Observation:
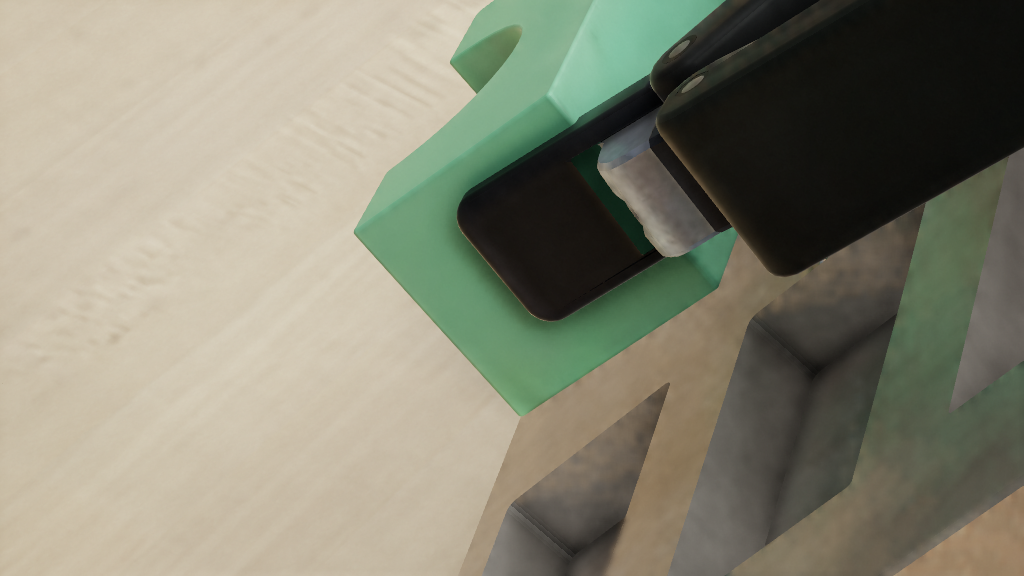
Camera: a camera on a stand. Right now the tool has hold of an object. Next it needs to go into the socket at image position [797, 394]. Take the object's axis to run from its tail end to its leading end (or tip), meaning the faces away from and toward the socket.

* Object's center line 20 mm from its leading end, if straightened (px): [575, 146]

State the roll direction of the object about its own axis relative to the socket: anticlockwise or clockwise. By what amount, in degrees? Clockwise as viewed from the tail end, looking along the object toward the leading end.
Anticlockwise, 4 degrees

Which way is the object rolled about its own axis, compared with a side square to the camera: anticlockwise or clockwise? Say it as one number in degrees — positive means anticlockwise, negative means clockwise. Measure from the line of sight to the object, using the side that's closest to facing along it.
-27

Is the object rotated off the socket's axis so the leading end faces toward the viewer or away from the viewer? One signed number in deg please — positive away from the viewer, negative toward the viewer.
0

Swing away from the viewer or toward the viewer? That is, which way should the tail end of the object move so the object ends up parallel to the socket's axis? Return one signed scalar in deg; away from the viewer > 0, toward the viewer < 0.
0

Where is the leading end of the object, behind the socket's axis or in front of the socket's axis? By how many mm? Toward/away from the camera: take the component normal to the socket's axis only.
Behind, 28.9 mm
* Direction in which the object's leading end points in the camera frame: [0.65, 0.72, 0.24]

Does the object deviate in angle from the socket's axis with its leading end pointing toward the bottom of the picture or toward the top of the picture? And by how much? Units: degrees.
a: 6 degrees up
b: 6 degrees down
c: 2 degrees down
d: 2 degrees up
b

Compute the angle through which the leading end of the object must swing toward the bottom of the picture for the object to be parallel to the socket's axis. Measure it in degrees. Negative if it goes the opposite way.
-6
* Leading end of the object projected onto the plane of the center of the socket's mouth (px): [777, 327]
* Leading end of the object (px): [671, 233]
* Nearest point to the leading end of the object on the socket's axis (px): [685, 295]
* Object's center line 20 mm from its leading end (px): [585, 136]
